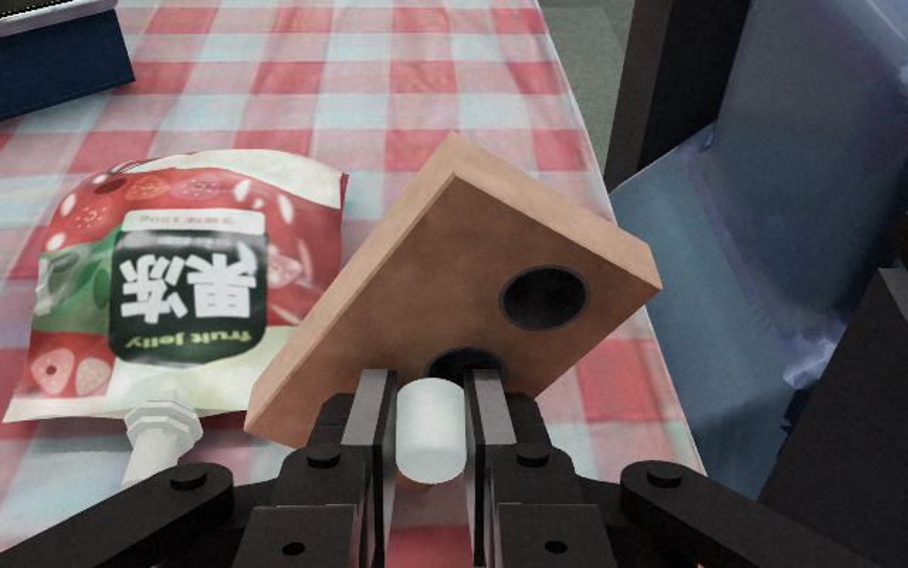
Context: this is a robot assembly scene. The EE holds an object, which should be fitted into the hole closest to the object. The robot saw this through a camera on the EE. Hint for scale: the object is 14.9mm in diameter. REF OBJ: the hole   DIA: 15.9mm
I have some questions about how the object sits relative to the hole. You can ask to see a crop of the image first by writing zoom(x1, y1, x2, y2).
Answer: zoom(320, 280, 560, 520)
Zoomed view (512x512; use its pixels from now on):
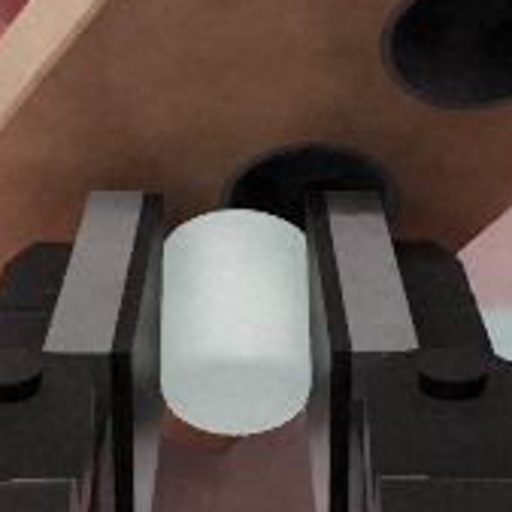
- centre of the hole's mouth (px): [309, 203]
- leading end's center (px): [237, 257]
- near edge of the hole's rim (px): [308, 149]
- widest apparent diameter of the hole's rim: 161 px
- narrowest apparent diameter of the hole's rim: 105 px
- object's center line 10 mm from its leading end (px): [236, 342]
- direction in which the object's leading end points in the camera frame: [-0.01, -0.68, 0.73]
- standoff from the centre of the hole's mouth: 5.1 mm
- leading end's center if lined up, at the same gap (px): [312, 244]
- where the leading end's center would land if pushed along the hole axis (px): [237, 216]
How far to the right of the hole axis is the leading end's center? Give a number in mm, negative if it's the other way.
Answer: -7.2
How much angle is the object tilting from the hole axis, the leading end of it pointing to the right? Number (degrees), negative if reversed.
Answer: 1
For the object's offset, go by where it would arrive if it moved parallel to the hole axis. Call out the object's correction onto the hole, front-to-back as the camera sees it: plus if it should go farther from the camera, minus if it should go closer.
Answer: -1.5 mm
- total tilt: 1 degree
